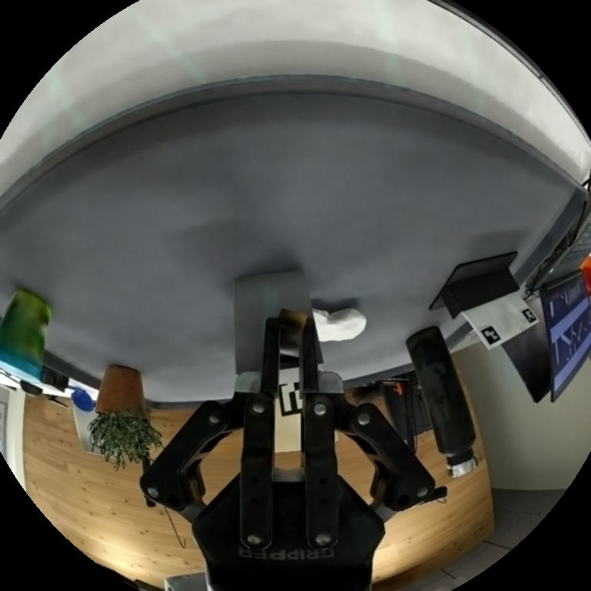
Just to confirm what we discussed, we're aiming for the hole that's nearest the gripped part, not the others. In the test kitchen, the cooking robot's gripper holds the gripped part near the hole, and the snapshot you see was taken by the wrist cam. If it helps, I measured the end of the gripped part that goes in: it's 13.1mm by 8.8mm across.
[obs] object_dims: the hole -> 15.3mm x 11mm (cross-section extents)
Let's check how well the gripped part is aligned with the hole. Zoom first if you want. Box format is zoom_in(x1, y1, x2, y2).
zoom_in(240, 280, 340, 380)
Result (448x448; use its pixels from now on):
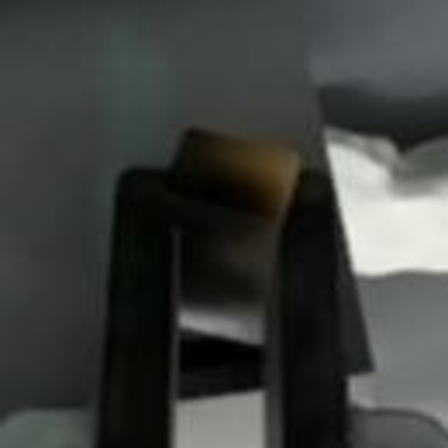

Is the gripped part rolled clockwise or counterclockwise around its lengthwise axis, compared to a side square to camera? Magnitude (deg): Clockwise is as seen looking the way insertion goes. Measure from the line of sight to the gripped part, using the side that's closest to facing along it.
clockwise, 11°

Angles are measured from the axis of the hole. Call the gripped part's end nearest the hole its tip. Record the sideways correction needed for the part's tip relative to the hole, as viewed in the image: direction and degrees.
Right, 4°

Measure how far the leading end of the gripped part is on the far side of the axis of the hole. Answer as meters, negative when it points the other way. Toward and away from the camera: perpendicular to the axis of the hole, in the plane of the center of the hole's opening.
0.0019

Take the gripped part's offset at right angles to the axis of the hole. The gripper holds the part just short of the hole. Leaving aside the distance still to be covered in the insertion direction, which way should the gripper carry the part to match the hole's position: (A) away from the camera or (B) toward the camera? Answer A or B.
B

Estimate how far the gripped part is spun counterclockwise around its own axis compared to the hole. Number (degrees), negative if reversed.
-23

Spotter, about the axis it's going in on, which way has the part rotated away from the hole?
Clockwise

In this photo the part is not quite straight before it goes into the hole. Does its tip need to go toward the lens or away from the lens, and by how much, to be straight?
Away from the lens, 6°

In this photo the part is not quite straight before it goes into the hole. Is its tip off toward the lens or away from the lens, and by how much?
Toward the lens, 6°

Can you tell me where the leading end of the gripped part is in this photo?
[223, 306]

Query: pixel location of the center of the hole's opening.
[223, 326]

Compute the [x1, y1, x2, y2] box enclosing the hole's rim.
[162, 281, 287, 373]

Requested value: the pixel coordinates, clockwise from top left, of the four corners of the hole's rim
[162, 296], [273, 281], [287, 356], [171, 373]

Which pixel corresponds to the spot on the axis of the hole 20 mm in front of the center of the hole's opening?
[219, 269]

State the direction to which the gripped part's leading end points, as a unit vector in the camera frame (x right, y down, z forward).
[-0.06, 0.64, 0.76]

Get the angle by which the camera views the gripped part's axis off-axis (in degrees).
27°

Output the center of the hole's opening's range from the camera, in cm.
13.9 cm

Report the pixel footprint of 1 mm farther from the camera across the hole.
7.0

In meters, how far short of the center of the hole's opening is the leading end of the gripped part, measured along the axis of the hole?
0.0027 m

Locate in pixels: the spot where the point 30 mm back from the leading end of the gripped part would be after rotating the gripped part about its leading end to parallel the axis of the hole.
[216, 206]

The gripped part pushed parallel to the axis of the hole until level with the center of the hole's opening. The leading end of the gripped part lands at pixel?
[224, 313]
